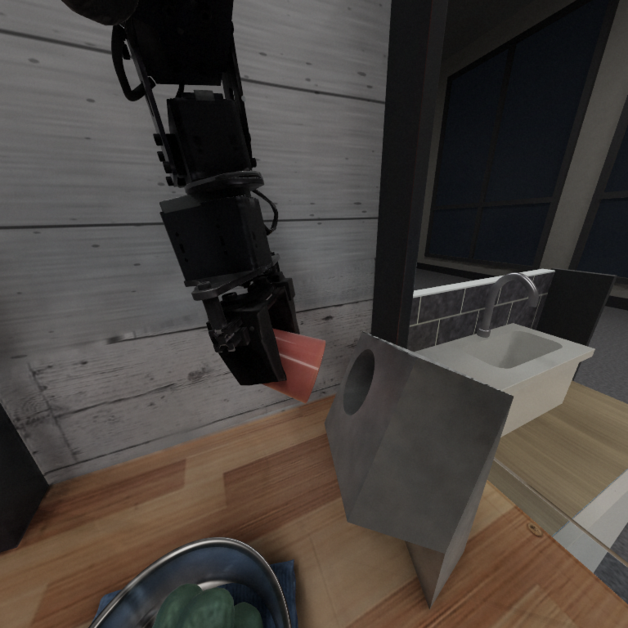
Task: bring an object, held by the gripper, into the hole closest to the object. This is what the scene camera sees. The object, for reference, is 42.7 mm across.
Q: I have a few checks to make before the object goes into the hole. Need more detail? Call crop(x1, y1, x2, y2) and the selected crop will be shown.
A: crop(230, 310, 380, 460)
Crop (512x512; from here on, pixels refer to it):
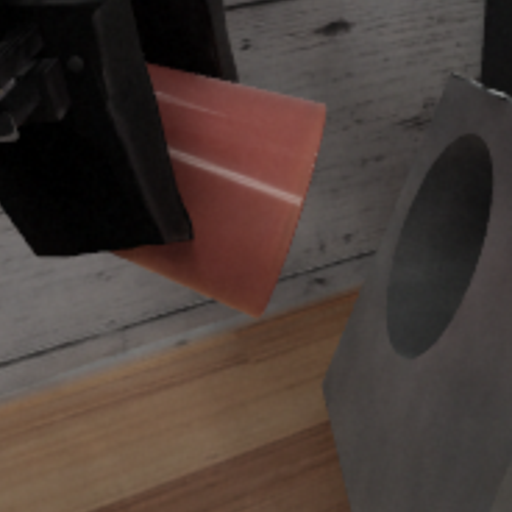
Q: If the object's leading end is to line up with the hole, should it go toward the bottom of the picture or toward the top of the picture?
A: Up
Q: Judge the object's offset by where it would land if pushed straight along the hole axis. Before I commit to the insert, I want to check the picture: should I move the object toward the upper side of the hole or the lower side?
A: Move it toward the upper side in the picture.
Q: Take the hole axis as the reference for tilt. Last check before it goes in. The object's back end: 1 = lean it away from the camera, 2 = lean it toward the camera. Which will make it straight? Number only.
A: 2
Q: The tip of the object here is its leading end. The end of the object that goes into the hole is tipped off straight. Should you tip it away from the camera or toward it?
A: away
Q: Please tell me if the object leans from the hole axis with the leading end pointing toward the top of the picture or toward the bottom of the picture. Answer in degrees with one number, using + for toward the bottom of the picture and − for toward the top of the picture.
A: -3
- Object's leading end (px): (292, 208)
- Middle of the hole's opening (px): (435, 241)
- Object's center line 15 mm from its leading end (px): (219, 184)
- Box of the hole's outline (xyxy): [386, 133, 492, 359]
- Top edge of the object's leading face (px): (325, 104)
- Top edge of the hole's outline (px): (470, 133)
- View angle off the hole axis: 70 degrees
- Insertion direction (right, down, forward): [0.92, 0.37, 0.09]
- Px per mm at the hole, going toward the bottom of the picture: 5.1
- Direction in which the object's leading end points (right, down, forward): [0.95, 0.32, 0.00]
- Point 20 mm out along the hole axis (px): (344, 206)
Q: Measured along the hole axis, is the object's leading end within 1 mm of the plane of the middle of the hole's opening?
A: No
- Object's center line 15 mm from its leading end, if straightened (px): (221, 181)
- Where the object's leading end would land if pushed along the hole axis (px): (429, 260)
